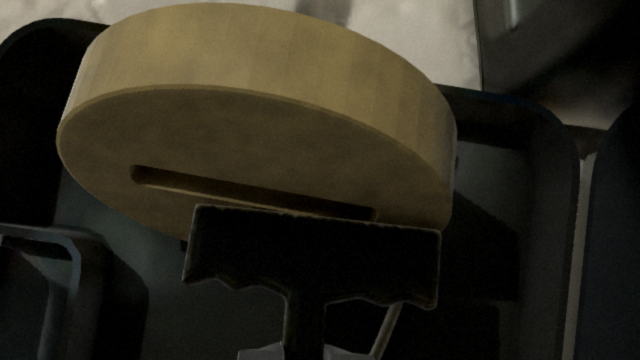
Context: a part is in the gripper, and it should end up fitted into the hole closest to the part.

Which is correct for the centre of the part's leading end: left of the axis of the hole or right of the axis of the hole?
right
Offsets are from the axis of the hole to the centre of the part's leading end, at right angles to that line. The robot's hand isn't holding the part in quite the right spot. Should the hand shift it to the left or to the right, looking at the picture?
It should shift it to the left.
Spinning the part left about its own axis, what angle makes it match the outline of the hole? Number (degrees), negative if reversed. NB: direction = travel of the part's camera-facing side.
-1
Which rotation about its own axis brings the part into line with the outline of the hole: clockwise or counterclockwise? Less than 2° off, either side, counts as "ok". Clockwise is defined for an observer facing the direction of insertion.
ok
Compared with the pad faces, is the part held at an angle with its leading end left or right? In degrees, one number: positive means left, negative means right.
-3
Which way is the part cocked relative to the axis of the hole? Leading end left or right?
left
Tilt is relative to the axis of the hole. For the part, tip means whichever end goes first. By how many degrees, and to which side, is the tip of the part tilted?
4° to the left
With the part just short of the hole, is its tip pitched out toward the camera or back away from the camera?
Out toward the camera
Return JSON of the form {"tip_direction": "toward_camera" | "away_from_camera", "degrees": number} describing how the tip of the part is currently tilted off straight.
{"tip_direction": "toward_camera", "degrees": 8}
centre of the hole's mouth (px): (254, 196)
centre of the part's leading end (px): (318, 218)
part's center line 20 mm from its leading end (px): (313, 277)
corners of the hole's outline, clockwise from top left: (126, 162), (382, 209), (372, 227), (132, 184)
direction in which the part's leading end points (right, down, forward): [0.09, -0.95, 0.30]
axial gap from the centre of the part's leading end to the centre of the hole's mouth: 3.8 mm
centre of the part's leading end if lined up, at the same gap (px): (252, 206)
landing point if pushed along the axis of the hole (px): (320, 208)
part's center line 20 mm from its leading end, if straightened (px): (309, 274)
